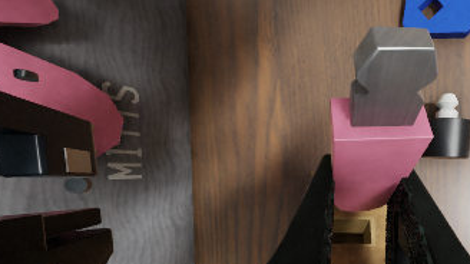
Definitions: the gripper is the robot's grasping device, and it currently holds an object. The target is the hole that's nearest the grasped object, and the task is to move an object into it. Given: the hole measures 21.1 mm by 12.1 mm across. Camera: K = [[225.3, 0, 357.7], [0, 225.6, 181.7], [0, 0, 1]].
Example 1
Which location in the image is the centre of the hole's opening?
[349, 231]

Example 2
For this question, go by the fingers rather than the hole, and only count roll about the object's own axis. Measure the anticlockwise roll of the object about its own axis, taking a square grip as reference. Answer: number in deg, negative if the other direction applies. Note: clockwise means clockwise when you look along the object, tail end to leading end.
8

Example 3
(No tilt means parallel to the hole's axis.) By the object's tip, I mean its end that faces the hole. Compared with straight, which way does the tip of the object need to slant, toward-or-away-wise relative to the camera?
Toward the camera

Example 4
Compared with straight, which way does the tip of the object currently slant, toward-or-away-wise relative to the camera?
Away from the camera

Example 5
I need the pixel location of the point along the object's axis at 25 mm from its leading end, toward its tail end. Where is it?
[368, 162]

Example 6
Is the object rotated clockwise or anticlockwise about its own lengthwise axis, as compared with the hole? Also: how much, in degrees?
Anticlockwise, 5°

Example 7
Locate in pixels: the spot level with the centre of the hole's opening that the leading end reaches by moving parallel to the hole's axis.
[351, 224]

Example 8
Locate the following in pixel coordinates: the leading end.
[358, 197]

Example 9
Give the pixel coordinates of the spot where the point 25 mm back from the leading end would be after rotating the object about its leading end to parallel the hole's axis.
[370, 159]

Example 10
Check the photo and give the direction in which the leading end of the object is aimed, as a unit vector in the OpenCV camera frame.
[-0.10, 0.44, 0.89]

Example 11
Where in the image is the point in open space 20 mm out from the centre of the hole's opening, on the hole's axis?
[353, 216]

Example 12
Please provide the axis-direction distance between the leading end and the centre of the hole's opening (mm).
31.0 mm

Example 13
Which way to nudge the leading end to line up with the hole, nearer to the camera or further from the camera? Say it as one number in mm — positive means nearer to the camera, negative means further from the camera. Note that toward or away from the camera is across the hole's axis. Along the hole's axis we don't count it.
3.6
